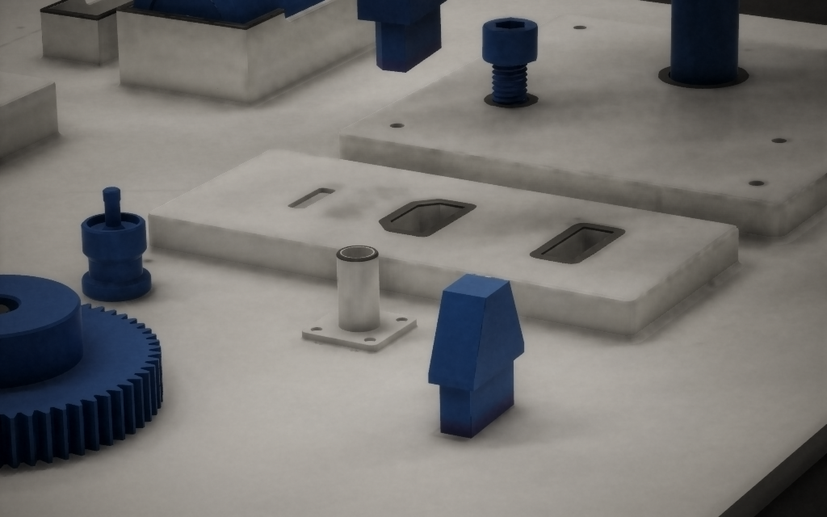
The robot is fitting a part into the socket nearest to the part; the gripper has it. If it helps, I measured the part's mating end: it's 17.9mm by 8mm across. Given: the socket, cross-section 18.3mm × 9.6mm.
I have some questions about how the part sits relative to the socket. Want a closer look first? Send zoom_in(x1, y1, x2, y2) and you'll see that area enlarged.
zoom_in(190, 0, 590, 400)
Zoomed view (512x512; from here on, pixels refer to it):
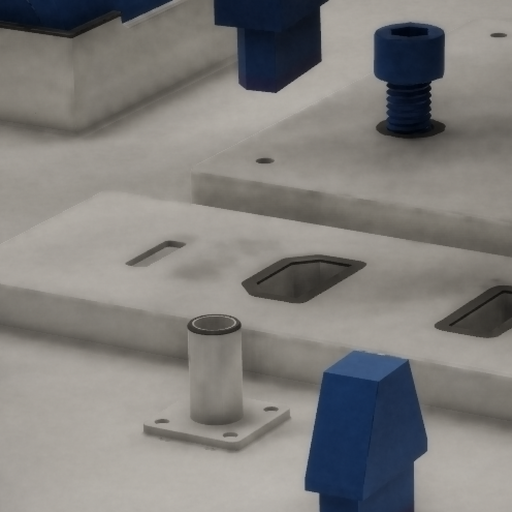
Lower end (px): (277, 75)
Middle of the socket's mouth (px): (299, 277)
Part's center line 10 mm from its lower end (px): (275, 16)
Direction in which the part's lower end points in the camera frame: [0.02, 0.93, 0.37]
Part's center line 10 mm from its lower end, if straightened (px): (276, 16)
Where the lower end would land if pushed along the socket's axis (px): (281, 270)

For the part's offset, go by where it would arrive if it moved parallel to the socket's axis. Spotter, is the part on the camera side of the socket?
No

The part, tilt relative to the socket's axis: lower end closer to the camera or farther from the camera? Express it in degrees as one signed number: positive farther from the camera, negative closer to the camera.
+1

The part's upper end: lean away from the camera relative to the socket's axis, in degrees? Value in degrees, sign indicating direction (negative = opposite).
-1

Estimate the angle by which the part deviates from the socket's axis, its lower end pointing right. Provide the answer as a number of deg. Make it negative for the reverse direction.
0

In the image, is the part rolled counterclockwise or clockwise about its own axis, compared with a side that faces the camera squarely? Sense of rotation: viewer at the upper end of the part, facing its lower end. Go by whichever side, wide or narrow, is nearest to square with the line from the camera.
Clockwise

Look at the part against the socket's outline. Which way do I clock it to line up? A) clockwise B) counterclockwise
A

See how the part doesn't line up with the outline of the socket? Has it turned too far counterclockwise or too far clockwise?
counterclockwise
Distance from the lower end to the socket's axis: 4 mm
